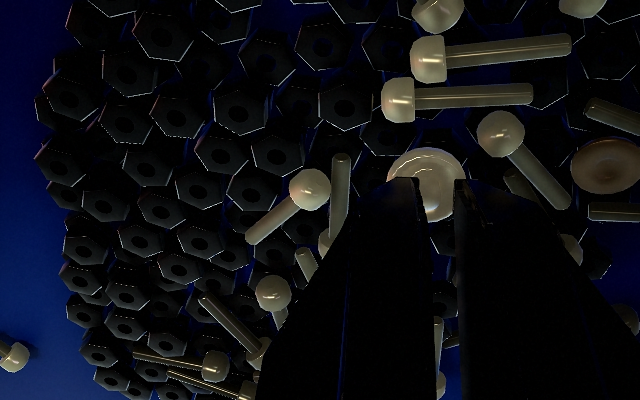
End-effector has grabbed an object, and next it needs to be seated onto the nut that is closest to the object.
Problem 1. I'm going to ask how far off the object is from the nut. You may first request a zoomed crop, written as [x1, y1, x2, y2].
[350, 120, 490, 260]
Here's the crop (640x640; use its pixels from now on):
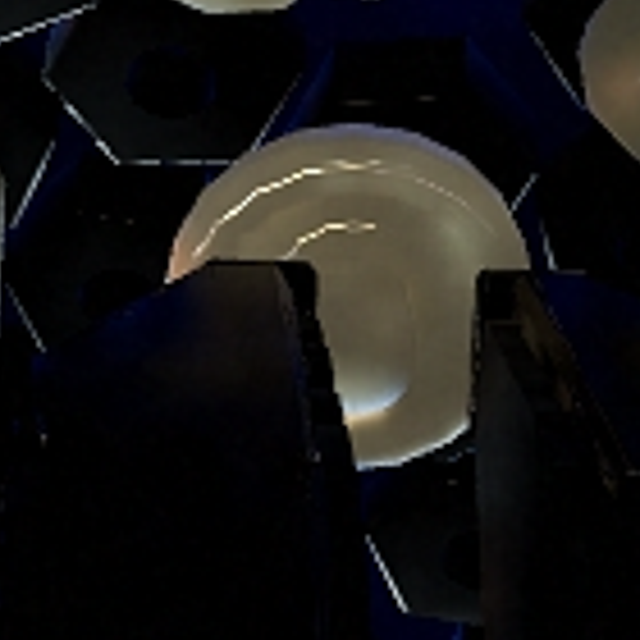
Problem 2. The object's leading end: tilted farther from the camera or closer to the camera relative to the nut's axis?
farther
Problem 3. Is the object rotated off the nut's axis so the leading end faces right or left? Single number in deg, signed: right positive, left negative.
-5
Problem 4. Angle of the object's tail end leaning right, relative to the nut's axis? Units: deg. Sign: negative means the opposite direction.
5
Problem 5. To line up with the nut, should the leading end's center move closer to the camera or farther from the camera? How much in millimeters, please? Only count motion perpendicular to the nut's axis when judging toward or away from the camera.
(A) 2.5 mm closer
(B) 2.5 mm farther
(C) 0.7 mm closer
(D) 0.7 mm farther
C
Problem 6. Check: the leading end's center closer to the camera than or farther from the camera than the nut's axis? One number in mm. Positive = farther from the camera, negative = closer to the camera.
0.7
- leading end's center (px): [346, 288]
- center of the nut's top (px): [408, 186]
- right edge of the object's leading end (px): [528, 290]
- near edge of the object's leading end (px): [350, 122]
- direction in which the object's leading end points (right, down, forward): [0.06, -0.46, 0.89]
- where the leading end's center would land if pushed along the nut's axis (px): [351, 200]
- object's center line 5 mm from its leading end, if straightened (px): [340, 392]
